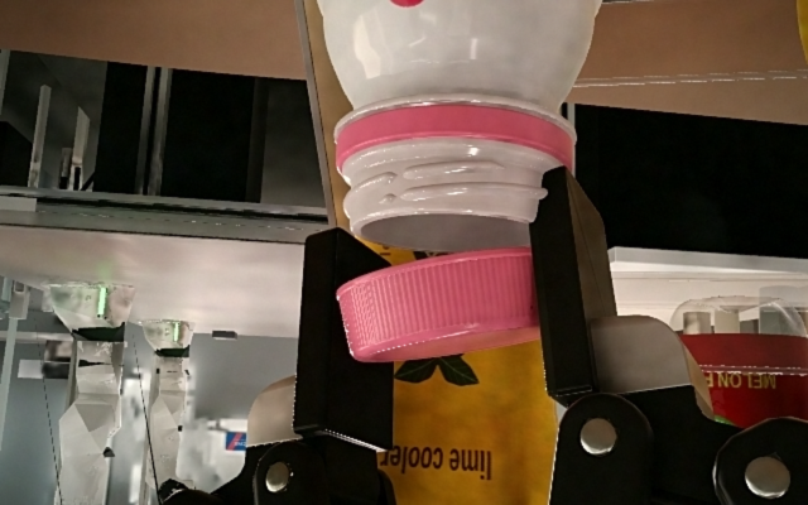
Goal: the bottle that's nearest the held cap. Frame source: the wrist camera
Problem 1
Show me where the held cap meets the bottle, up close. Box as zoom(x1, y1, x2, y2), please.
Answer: zoom(300, 80, 680, 460)
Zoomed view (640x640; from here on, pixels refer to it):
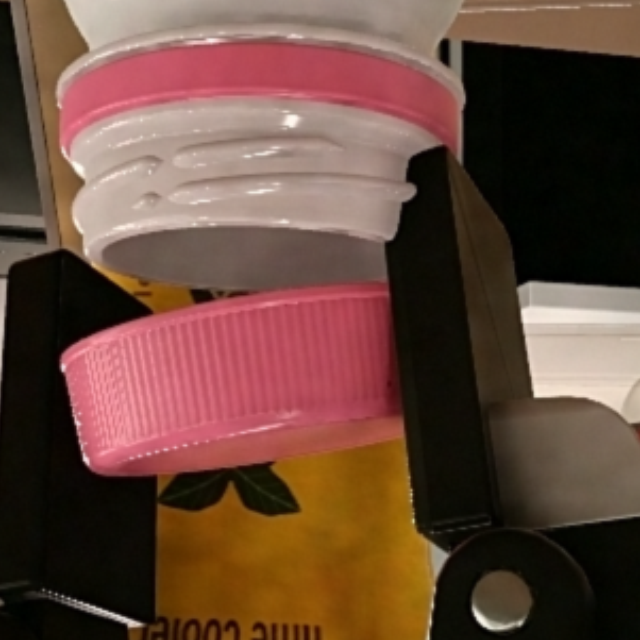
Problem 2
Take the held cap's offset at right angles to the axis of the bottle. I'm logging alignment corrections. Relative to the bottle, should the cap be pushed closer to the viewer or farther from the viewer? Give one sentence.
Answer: It should be pushed closer to the viewer.
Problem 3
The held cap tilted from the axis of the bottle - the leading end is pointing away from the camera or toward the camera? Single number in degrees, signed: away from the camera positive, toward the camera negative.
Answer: 1
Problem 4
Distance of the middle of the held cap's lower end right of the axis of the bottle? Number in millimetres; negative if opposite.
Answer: 0.6
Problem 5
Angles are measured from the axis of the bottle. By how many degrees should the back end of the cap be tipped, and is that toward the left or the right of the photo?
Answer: 11°, toward the left.
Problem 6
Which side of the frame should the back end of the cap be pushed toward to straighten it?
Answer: Left
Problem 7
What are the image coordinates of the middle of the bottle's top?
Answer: [253, 262]
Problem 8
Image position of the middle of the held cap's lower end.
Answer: [257, 333]
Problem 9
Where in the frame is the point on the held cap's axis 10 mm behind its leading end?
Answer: [272, 428]
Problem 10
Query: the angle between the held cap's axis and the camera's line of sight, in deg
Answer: 80°
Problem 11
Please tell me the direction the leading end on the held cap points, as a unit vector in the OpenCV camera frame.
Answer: [-0.14, -0.97, 0.22]
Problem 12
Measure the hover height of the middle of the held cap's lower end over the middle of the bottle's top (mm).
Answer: 6.5 mm
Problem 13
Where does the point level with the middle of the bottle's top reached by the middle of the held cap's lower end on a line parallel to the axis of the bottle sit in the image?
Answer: [258, 271]
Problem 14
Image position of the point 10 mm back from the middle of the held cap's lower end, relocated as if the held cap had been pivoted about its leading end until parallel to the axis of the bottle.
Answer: [254, 429]
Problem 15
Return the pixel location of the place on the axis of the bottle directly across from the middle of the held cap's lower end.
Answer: [251, 326]
